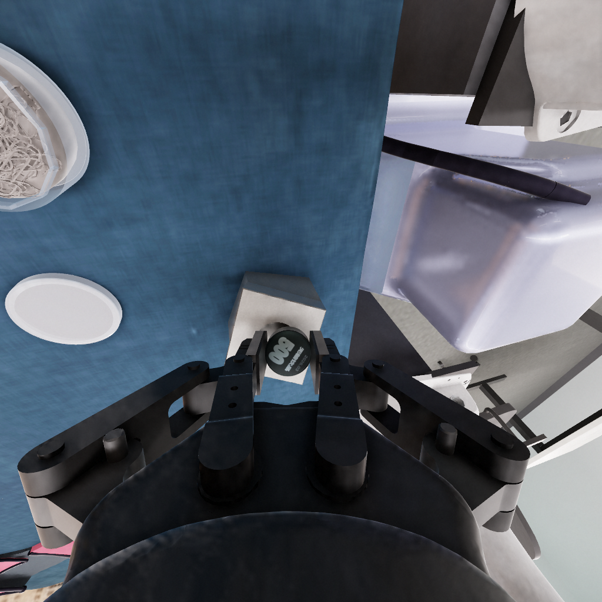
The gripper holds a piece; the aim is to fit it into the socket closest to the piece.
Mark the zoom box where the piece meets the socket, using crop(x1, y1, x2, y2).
crop(240, 290, 350, 400)
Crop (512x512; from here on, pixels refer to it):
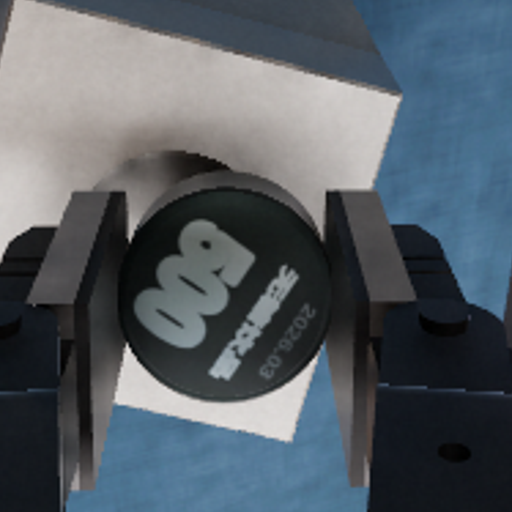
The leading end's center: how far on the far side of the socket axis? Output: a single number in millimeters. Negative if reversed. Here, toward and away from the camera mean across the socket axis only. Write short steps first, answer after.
Leading end at (226, 269), socket at (172, 244)
Gap along the axis ≈ 9.4 mm
Pushed straight in, it lands at (225, 242)
Its miss has a component of 2.0 px nearer to the camera
Scale that way ≈ 6.29 px/mm
Offset = 2.0 / 6.29 = 0.3 mm
So: -0.3
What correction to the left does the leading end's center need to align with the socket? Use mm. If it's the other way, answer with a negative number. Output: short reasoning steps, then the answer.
Leading end at (226, 269), socket at (172, 244)
Gap along the axis ≈ 9.4 mm
Pushed straight in, it lands at (225, 242)
Its miss has a component of 53.0 px to the right
Scale that way ≈ 6.78 px/mm
Offset = 53.0 / 6.78 = 7.8 mm
So: 7.8
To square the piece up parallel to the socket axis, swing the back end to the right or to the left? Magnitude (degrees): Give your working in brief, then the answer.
Leading end at (226, 269)
10 mm back along its center line: (226, 287)
If it were straight, that would be at (227, 301)
The difference has a component of 2.1 px to the left
At about 7.59 px/mm, that's 2.1 / 7.59 = 0.3 mm
Its back end leans asin(0.3 / 10) = 2° that way, so its leading end points to the right
So: 2° right
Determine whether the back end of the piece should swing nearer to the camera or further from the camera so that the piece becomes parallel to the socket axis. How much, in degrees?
11° further
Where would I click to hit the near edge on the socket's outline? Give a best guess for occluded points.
(173, 150)
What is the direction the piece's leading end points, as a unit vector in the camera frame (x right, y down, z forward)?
[-0.04, -0.05, 1.00]
